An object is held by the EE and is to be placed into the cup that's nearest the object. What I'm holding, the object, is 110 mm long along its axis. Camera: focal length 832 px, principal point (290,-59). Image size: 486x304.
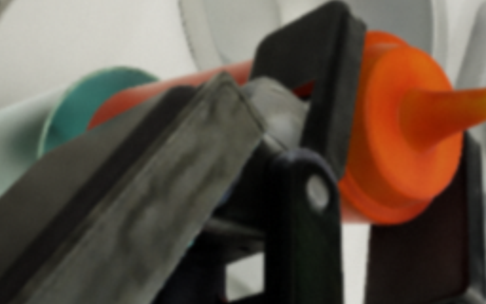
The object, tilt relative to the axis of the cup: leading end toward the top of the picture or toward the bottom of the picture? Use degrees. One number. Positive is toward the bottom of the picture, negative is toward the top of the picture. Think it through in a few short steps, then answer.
Leading end at (139,155)
50 mm back along its center line: (267,139)
If it were straight, that would be at (265,142)
The difference has a component of 2.9 px toward the top of the picture
At about 4.83 px/mm, that's 2.9 / 4.83 = 0.6 mm
Its rear end leans asin(0.6 / 50) = 1° that way, so its leading end points toward the bottom of the picture
So: 1

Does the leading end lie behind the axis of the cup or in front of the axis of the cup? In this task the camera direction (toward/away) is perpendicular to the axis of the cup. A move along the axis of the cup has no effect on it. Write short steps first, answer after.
Leading end at (139,155), cup at (124,158)
Gap along the axis ≈ 4.1 mm
Pushed straight in, it lands at (131,155)
Its miss has a component of 6.8 px away from the viewer
Scale that way ≈ 3.4 px/mm
Offset = 6.8 / 3.4 = 2.0 mm
So: Behind

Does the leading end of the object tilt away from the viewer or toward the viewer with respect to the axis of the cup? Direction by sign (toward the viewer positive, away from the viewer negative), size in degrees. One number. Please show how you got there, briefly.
Leading end at (139,155)
50 mm back along its center line: (267,139)
If it were straight, that would be at (265,142)
The difference has a component of 2.5 px away from the viewer
At about 3.6 px/mm, that's 2.5 / 3.6 = 0.7 mm
Its rear end leans asin(0.7 / 50) = 1° that way, so its leading end points toward the viewer
So: 1

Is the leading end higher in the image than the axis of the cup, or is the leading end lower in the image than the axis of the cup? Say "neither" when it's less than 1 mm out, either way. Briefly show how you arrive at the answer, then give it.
Leading end at (139,155), cup at (124,158)
Gap along the axis ≈ 4.1 mm
Pushed straight in, it lands at (131,155)
Its miss has a component of 1.9 px toward the top of the picture
Scale that way ≈ 4.0 px/mm
Offset = 1.9 / 4.0 = 0.5 mm
So: neither
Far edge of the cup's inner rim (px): (196,151)
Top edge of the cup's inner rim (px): (120,70)
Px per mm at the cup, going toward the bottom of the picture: 4.0
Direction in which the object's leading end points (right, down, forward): [-0.67, 0.25, 0.70]
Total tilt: 1°
